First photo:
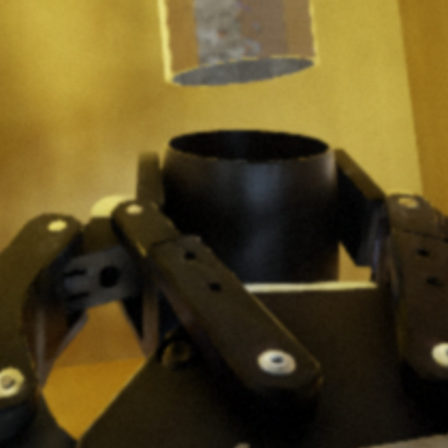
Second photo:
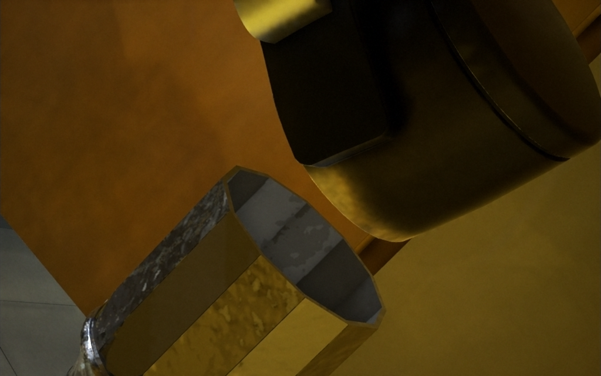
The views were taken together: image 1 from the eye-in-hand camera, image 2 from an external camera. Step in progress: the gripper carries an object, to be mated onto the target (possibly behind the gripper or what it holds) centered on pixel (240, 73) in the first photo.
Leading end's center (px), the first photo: x=246, y=142
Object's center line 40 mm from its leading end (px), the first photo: x=244, y=263
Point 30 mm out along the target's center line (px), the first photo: x=250, y=163
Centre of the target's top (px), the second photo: x=306, y=245
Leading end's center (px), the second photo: x=345, y=144
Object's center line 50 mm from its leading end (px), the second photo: x=528, y=23
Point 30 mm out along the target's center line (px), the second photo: x=396, y=155
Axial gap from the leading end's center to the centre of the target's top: 23 mm
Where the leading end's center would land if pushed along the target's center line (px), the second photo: x=277, y=214
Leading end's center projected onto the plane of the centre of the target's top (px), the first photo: x=238, y=68
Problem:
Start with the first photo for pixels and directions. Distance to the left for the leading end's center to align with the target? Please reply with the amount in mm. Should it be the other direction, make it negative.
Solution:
0
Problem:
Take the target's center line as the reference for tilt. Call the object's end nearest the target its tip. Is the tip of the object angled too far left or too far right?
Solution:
Too far right
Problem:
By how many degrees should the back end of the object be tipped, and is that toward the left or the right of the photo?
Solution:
7°, toward the right.
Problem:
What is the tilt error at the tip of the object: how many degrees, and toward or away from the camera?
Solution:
13° toward the camera
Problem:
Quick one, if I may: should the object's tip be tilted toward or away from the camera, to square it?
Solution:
Away
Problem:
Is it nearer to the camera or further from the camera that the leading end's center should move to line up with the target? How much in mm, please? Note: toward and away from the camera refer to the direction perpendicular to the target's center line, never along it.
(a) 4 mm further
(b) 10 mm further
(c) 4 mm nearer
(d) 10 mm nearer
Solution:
b
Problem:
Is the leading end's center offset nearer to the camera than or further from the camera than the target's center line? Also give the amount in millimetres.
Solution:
Nearer, 10 mm
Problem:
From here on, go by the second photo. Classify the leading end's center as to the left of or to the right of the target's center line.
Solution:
Left
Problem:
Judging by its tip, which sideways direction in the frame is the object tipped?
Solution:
Left
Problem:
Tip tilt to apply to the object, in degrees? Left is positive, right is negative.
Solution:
-12°
